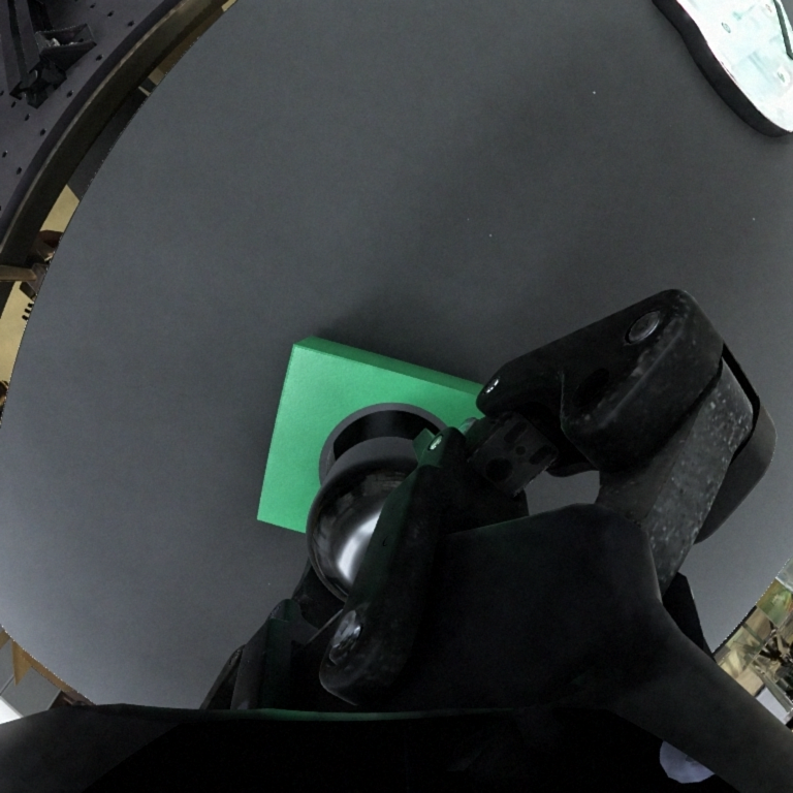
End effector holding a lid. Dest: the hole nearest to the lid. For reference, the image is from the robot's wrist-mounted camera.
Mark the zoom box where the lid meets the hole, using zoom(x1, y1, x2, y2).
zoom(300, 350, 540, 590)
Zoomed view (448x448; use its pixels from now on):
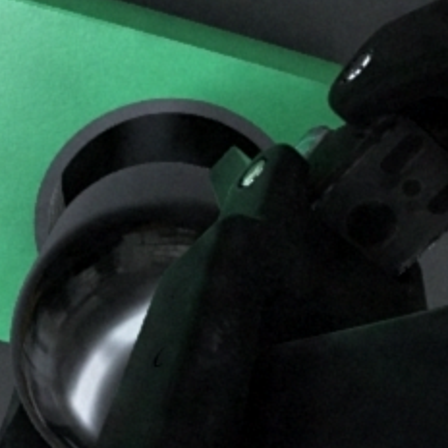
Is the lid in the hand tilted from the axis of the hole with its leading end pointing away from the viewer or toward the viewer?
away
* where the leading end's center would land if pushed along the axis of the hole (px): (164, 263)
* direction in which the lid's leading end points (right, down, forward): [-0.02, -0.05, 1.00]
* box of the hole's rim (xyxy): [48, 112, 290, 334]
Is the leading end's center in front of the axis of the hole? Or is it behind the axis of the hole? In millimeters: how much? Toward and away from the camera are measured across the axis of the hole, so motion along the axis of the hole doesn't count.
7.9 mm behind
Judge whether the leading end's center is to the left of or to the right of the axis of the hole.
left
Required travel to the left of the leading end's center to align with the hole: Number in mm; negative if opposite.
-1.9
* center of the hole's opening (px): (170, 230)
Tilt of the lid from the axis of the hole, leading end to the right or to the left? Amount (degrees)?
1° right
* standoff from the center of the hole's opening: 10.9 mm
